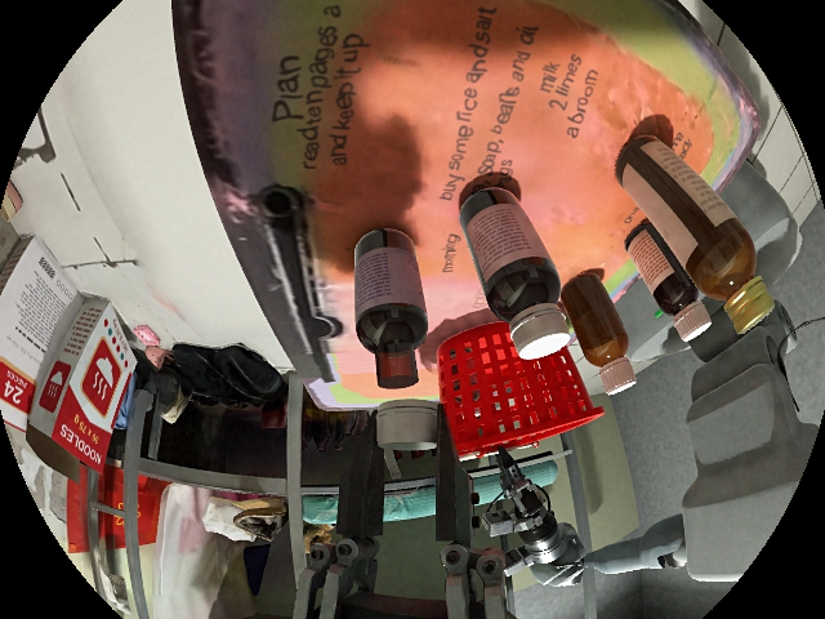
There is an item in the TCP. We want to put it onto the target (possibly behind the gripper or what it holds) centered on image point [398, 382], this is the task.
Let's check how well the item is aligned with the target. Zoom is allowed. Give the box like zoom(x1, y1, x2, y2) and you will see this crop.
zoom(340, 330, 480, 470)
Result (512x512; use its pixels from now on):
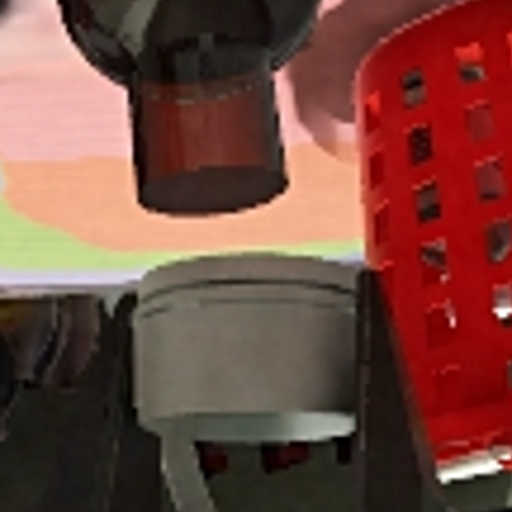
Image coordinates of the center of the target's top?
(212, 193)
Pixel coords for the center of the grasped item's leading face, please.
(253, 283)
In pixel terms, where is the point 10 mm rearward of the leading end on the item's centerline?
(254, 359)
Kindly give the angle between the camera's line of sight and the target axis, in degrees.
71
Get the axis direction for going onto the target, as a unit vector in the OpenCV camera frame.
[-0.13, -0.83, 0.54]
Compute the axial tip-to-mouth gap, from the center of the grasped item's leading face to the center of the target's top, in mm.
17
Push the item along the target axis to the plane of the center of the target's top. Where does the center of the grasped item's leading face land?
(238, 161)
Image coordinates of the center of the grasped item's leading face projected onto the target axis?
(226, 306)
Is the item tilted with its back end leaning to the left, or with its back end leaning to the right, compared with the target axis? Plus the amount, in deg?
7 degrees left
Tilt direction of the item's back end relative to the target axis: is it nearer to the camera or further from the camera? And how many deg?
2 degrees nearer
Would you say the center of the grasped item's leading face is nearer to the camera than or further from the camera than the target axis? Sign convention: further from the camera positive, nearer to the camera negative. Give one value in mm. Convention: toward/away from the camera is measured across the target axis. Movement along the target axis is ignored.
-12
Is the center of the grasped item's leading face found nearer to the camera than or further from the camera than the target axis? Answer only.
Nearer
